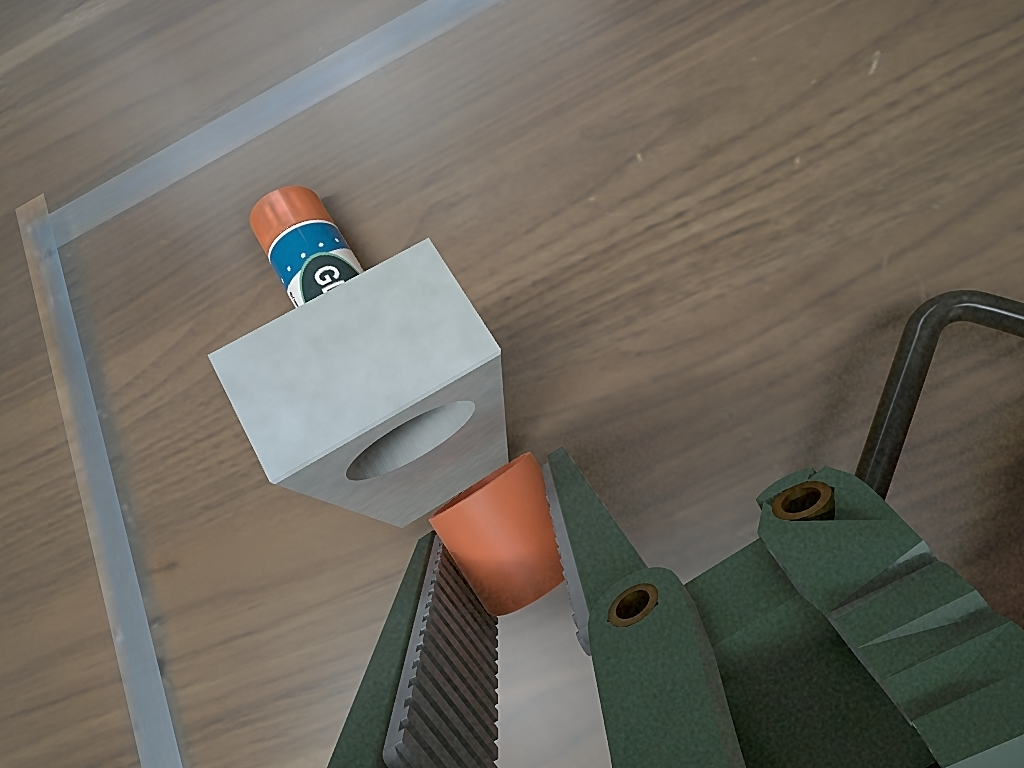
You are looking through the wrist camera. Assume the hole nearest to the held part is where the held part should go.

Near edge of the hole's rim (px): [400, 424]
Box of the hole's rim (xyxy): [346, 400, 475, 480]
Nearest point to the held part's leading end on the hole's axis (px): [440, 489]
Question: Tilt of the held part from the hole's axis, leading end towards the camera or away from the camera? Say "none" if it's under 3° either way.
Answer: Towards
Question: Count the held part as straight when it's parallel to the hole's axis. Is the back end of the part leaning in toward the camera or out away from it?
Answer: away
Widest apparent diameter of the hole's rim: 146 px
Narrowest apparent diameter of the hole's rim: 37 px
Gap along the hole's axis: 10.9 mm
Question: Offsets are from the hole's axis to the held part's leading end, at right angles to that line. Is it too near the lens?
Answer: No
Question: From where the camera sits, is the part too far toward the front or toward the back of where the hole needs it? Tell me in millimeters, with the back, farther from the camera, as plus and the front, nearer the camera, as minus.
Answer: +21.1 mm
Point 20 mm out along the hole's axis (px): [464, 531]
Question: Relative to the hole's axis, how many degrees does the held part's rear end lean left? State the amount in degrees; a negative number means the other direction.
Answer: -2
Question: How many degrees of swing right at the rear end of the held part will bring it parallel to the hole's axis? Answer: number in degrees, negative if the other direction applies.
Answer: -2
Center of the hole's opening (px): [413, 441]
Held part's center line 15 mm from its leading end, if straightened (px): [514, 542]
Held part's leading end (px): [479, 484]
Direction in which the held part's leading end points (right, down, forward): [-0.54, -0.84, 0.05]
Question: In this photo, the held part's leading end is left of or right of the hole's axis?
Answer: Right
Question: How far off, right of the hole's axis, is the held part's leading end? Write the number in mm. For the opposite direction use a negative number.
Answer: 7.4
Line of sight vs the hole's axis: 75°
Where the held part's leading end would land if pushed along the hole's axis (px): [455, 443]
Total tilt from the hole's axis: 12°
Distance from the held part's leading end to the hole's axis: 22.4 mm
